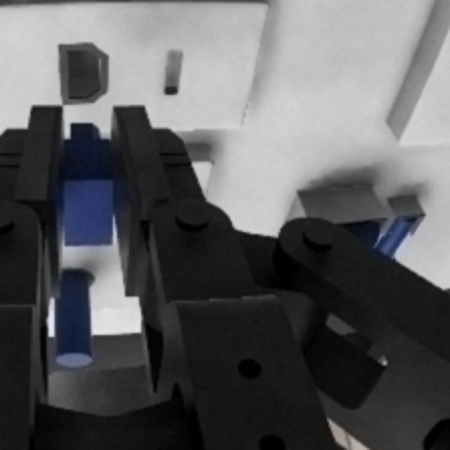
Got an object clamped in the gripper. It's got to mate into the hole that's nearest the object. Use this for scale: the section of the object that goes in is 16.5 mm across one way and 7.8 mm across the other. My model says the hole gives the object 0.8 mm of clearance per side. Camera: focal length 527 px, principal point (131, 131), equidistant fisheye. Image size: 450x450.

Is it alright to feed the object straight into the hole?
No. Tilt the object's back end 8 degrees away from the camera, pivoting on its leading end. Shift the object 0.6 mm right and 3.8 mm towards the camera. Then guide it straight in.

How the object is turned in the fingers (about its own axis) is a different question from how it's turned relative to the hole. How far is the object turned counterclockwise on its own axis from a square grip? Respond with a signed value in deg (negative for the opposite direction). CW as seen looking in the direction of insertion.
0
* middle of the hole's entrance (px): (84, 75)
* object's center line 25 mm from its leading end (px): (88, 212)
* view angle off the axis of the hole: 37 degrees
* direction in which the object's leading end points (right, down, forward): [-0.10, -0.57, 0.81]
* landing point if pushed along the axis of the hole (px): (82, 85)
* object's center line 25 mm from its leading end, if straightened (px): (87, 223)
